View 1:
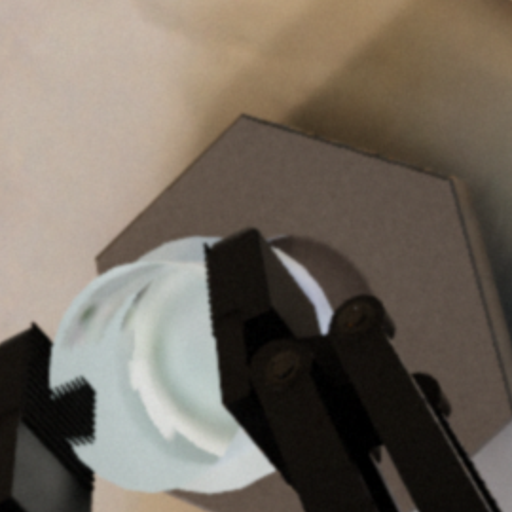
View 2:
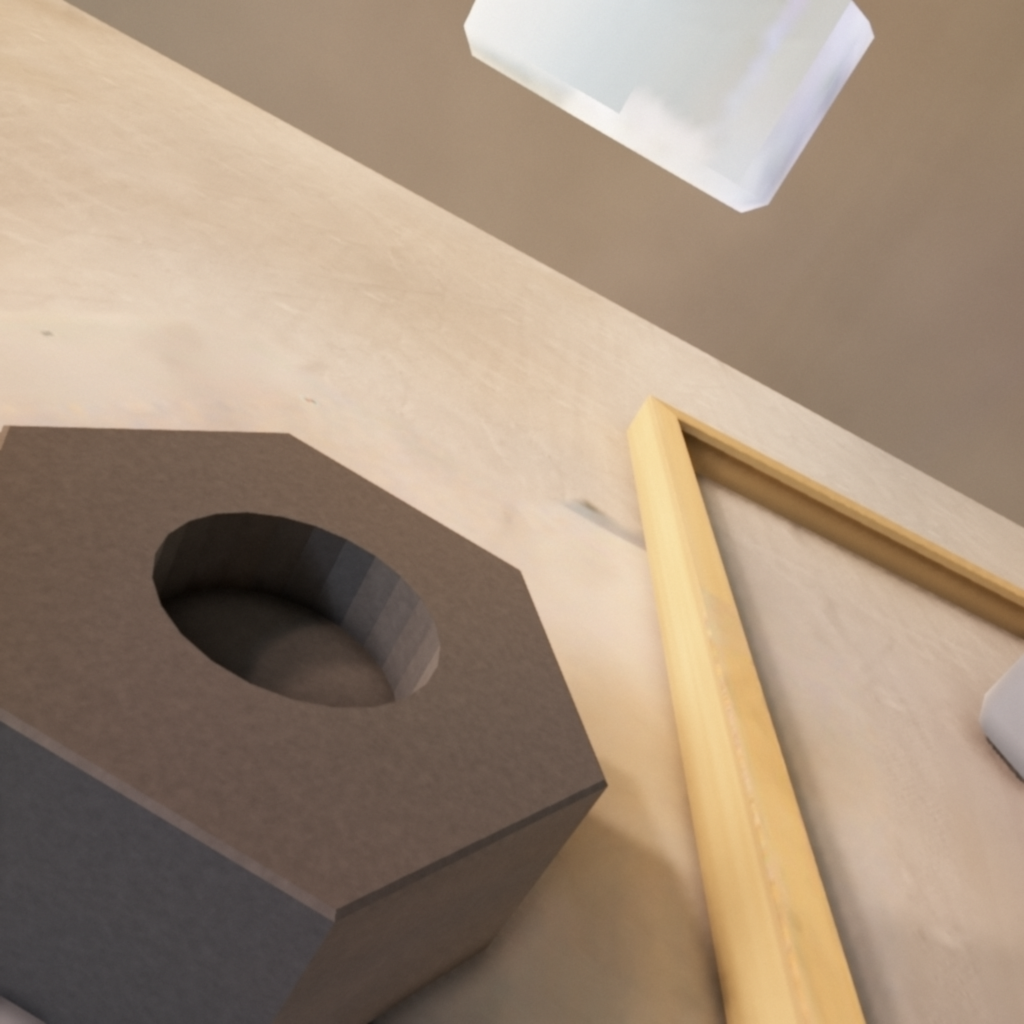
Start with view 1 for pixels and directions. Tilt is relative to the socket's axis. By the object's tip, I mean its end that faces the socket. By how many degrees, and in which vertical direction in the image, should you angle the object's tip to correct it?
2° up

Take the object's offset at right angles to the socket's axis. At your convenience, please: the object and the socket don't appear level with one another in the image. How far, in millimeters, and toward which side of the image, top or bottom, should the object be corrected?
Toward the bottom, 4 mm

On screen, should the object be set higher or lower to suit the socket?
lower

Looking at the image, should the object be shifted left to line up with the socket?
Yes

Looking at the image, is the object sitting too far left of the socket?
No

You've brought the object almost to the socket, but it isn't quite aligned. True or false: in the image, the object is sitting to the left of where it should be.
False
